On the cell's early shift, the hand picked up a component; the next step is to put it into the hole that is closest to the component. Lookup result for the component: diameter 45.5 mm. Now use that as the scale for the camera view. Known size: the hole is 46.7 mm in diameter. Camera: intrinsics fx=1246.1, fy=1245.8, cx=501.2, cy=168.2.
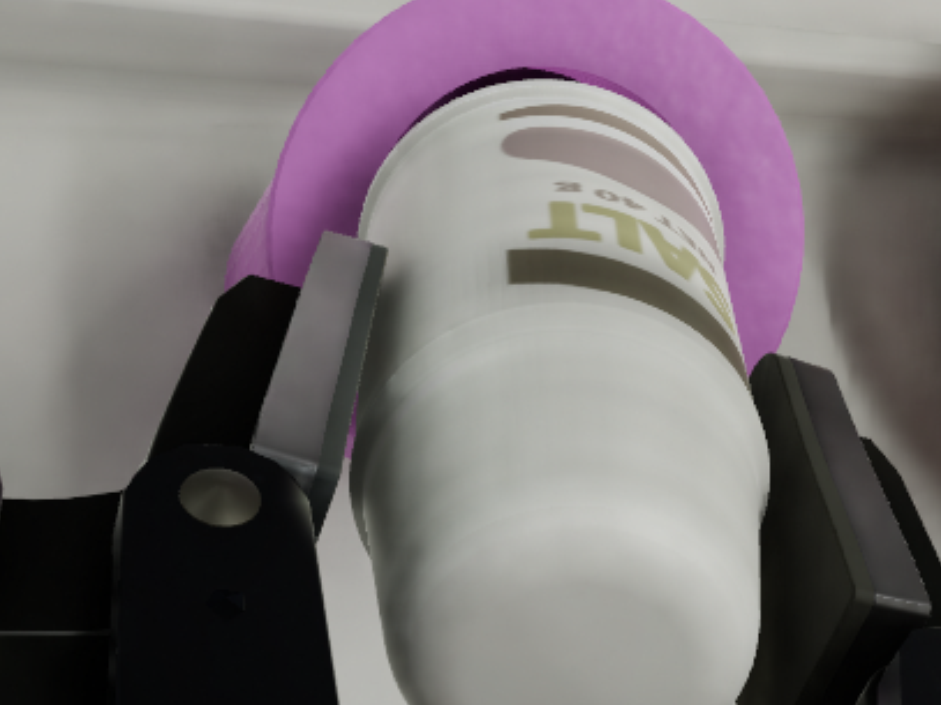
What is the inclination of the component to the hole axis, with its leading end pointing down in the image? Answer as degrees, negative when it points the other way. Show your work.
Leading end at [539, 251]
50 mm back along its center line: [559, 494]
If it were straight, that would be at [608, 332]
The difference has a component of 167.8 px down in the image
At about 11.29 px/mm, that's 167.8 / 11.29 = 14.9 mm
Its back end leans asin(14.9 / 50) = 17° that way, so its leading end points up in the image
Answer: -17
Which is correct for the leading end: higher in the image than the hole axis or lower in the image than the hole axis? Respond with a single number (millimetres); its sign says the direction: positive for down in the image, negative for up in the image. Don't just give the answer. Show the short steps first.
Leading end at [539, 251], hole at [540, 241]
Gap along the axis ≈ 9.7 mm
Pushed straight in, it lands at [531, 241]
Its miss has a component of 0.9 px up in the image
Scale that way ≈ 7.44 px/mm
Offset = 0.9 / 7.44 = 0.1 mm
Answer: -0.1
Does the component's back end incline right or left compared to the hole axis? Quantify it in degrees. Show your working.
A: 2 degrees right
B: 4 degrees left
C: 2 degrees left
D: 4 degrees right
Leading end at [539, 251]
50 mm back along its center line: [559, 494]
If it were straight, that would be at [608, 332]
The difference has a component of 43.8 px left
At about 11.38 px/mm, that's 43.8 / 11.38 = 3.8 mm
Its back end leans asin(3.8 / 50) = 4° that way, so its leading end points right
Answer: B
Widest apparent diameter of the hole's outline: 350 px
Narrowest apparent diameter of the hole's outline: 343 px
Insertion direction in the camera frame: [-0.09, -0.07, 0.99]
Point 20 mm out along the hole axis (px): [561, 264]
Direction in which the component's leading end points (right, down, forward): [-0.01, -0.37, 0.93]
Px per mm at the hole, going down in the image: 7.4
